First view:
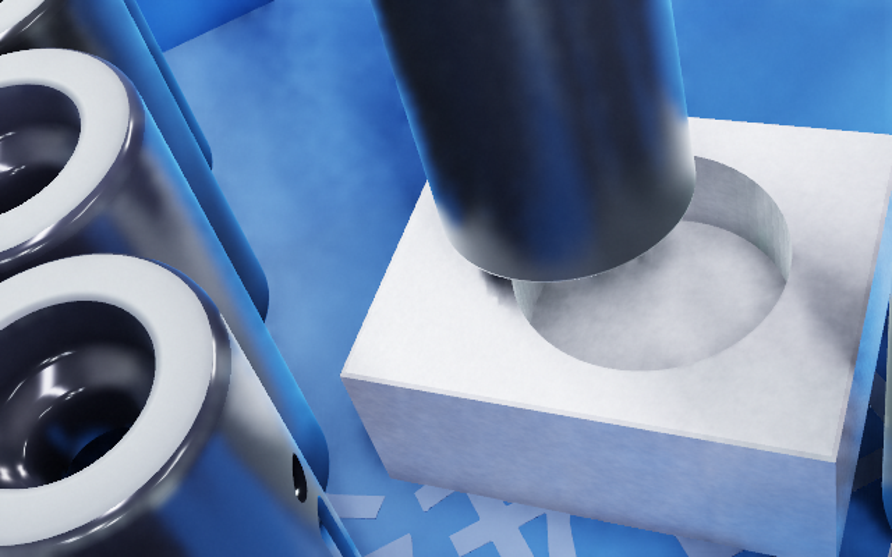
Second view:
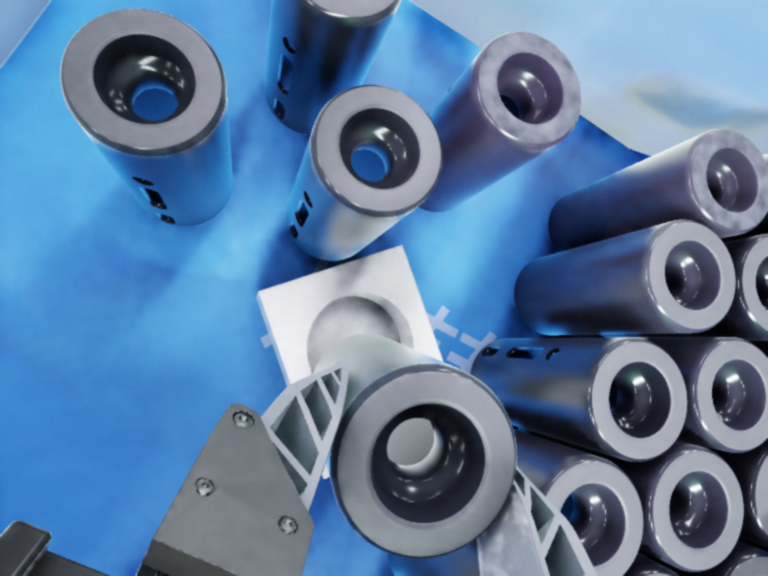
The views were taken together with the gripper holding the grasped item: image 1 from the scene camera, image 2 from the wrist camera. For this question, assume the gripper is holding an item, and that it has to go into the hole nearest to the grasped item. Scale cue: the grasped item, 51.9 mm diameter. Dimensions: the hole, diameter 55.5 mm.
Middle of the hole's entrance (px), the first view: (648, 255)
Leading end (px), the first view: (566, 193)
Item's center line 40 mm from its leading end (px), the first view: (528, 30)
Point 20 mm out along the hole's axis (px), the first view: (637, 189)
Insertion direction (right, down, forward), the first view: [0.22, 0.61, 0.76]
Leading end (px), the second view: (365, 386)
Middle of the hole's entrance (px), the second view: (361, 347)
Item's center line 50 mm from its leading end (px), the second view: (384, 410)
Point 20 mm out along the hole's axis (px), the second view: (371, 347)
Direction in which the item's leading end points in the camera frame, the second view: [-0.19, 0.01, 0.98]
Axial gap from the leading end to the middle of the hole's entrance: 8.4 mm
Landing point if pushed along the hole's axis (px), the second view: (361, 385)
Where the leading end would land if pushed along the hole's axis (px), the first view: (572, 219)
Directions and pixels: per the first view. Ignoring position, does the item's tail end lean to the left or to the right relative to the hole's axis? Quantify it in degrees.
0 degrees
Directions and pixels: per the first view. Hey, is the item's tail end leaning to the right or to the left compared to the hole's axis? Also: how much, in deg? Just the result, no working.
0 degrees
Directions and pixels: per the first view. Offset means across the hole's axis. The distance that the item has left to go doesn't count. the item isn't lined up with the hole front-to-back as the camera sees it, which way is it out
back, away from the camera
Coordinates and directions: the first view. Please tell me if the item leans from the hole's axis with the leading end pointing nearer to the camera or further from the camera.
Nearer
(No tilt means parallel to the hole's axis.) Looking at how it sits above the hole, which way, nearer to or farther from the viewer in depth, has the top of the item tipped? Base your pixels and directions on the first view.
Away from the viewer
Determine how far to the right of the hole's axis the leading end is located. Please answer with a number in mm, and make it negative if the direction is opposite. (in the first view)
-13.5
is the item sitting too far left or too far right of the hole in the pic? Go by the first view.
too far left
